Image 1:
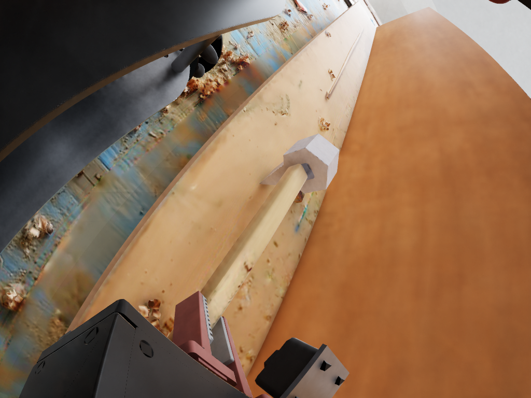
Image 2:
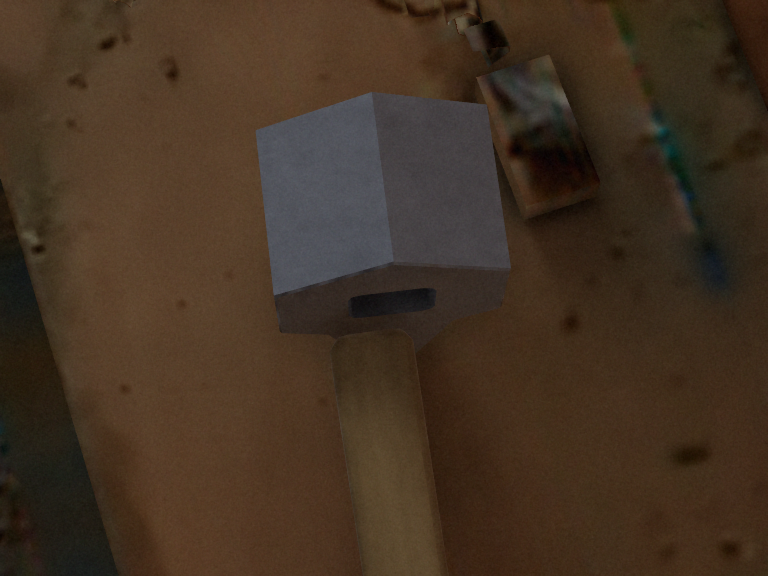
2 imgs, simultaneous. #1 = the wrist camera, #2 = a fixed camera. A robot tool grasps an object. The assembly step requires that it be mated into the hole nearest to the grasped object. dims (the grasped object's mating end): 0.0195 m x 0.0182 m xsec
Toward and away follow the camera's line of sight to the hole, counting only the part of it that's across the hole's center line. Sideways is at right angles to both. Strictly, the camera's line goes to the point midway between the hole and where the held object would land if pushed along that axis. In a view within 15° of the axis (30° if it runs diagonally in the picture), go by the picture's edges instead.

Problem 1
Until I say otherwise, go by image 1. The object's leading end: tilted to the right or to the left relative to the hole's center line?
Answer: left
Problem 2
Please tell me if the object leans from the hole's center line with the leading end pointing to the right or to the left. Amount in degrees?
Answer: 4.3° left
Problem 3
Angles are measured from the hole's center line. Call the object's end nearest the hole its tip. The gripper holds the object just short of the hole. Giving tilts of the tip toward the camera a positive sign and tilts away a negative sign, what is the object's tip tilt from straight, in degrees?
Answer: -5.3°
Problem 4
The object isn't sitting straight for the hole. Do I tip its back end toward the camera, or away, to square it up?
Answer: Away
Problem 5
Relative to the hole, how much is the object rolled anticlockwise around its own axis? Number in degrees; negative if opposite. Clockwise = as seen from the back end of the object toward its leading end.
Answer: 0.2
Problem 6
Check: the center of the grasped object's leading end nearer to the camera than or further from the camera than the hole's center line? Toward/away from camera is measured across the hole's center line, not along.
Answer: nearer
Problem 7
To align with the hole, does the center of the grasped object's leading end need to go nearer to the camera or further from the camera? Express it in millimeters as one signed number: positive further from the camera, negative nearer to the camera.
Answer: 2.5
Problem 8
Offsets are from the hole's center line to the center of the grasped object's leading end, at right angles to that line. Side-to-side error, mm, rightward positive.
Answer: -5.8 mm
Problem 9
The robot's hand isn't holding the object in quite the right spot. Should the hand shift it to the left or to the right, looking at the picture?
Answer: It should shift it to the right.
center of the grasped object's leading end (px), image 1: x=298, y=171
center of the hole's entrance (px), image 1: x=304, y=172
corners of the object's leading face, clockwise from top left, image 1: x=288, y=166, x=301, y=162, x=308, y=176, x=296, y=180
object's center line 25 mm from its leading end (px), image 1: x=290, y=183
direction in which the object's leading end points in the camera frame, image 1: [0.41, -0.57, 0.71]
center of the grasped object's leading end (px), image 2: x=370, y=343
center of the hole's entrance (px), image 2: x=392, y=303
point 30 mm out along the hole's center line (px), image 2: x=408, y=427
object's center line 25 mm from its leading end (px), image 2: x=385, y=444
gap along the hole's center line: 8.9 mm
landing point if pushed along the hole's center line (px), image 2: x=365, y=307
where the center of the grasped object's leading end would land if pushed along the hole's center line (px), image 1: x=301, y=167
